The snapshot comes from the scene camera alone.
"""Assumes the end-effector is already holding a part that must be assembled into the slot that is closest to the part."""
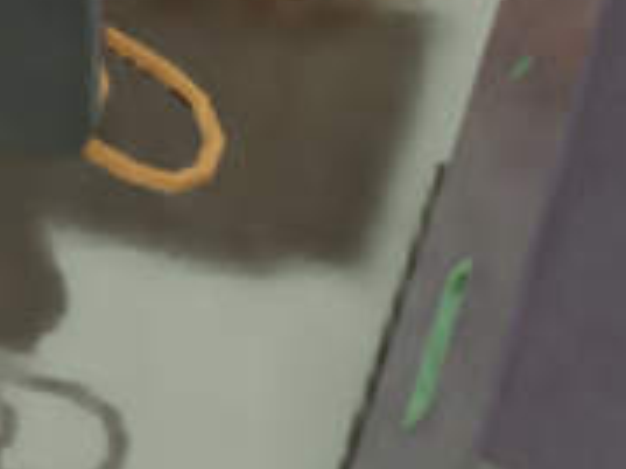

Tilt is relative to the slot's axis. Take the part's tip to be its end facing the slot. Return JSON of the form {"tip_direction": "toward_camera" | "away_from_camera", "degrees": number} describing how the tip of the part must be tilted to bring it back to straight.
{"tip_direction": "away_from_camera", "degrees": 3.2}
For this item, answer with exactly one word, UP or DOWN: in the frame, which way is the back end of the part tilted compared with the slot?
DOWN
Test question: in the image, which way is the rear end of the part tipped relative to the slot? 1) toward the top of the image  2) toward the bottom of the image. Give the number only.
2
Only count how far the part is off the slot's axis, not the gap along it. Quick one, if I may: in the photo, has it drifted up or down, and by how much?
Up, 1.5 mm
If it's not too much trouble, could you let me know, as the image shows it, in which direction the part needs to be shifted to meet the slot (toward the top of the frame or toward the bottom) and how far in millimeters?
Toward the bottom of the frame, 1.5 mm
